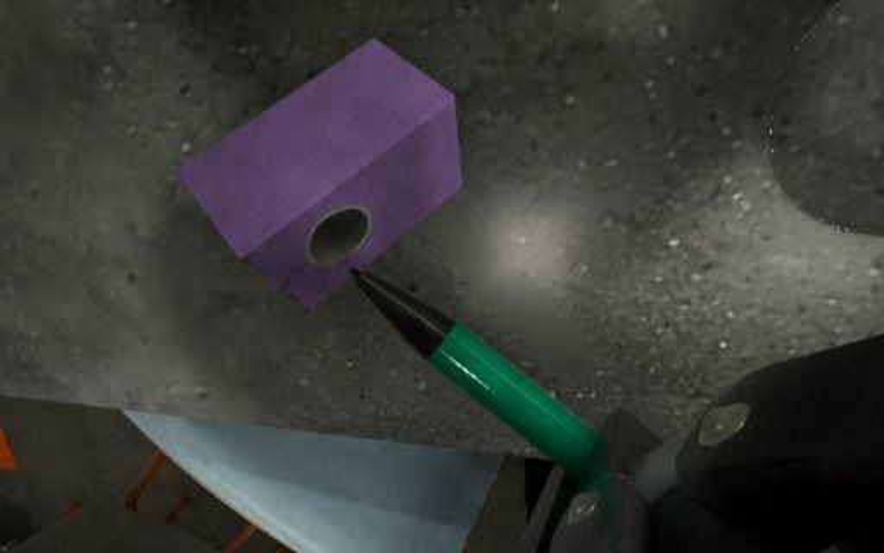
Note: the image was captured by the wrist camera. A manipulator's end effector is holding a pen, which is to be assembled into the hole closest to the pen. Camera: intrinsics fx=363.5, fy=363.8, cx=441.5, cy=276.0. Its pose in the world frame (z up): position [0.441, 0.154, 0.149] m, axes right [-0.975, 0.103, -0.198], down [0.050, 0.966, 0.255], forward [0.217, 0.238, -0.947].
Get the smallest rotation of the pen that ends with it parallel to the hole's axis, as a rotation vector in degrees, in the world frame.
[13, 15, 0]

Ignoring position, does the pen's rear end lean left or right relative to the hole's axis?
right

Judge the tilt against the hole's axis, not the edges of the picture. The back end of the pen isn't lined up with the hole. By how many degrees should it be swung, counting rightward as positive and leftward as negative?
-10°

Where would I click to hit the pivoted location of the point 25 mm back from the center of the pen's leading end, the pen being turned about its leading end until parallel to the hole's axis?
(427, 356)

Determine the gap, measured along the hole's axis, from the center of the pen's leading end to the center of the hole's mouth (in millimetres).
8.0

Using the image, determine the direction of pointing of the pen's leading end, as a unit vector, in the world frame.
[0.75, -0.66, -0.04]

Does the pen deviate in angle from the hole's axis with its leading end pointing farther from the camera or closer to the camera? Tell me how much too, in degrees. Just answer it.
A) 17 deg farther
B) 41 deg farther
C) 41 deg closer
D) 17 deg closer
D

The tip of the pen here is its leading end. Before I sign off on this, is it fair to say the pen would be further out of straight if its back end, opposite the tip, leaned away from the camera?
Yes

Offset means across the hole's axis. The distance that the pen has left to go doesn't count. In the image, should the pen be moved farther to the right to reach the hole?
Yes

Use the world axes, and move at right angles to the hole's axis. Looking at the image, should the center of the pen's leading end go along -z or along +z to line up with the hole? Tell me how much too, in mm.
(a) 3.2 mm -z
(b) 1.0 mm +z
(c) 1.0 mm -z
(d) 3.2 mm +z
c

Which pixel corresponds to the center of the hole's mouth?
(339, 236)

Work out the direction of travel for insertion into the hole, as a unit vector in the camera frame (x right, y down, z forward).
[-0.66, -0.66, 0.36]

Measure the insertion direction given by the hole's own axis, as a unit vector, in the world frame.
[0.69, -0.62, -0.37]

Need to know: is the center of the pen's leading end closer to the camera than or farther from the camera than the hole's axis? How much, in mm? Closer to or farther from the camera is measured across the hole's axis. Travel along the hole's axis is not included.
0.4 mm farther

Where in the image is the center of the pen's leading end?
(350, 269)

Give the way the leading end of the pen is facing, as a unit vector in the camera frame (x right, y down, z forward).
[-0.79, -0.61, 0.04]
